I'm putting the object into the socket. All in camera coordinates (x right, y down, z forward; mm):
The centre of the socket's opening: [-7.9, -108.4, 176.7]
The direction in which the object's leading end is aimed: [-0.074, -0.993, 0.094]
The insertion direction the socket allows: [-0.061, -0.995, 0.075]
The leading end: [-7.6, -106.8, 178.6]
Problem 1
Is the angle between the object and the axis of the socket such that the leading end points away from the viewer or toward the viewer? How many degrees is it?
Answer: away, 1 deg
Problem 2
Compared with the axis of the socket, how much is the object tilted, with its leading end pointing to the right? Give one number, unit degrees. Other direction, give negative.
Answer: -1
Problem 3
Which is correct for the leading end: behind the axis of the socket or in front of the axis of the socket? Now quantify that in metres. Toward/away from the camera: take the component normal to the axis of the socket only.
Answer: behind, 0.0020 m
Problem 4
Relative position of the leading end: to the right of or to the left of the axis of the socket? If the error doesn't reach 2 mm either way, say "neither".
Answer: neither
